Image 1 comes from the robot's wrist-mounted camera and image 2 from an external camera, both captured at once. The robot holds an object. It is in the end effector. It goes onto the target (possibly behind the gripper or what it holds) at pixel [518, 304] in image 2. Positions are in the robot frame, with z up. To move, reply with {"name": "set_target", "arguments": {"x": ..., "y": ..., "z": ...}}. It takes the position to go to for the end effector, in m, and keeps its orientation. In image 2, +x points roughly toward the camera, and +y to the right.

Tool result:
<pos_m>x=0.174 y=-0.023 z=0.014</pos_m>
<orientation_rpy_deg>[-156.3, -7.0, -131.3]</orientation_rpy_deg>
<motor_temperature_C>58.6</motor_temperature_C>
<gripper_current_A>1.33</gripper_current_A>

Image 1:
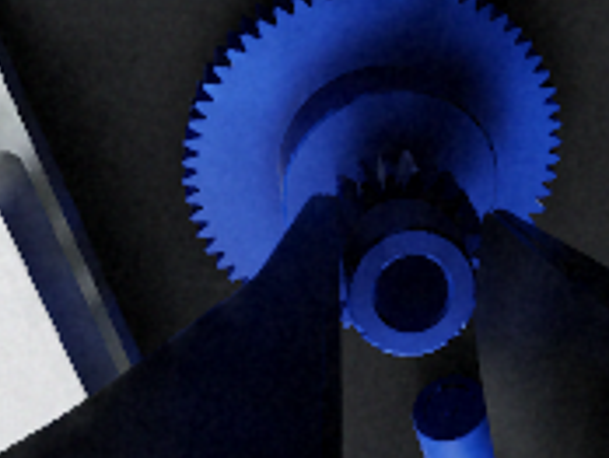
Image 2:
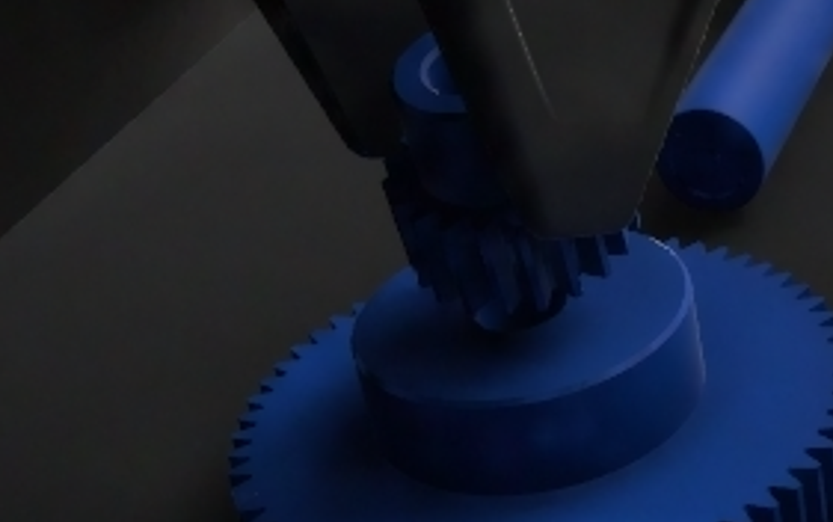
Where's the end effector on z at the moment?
0.014 m

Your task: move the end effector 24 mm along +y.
{"name": "set_target", "arguments": {"x": 0.174, "y": 0.001, "z": 0.014}}
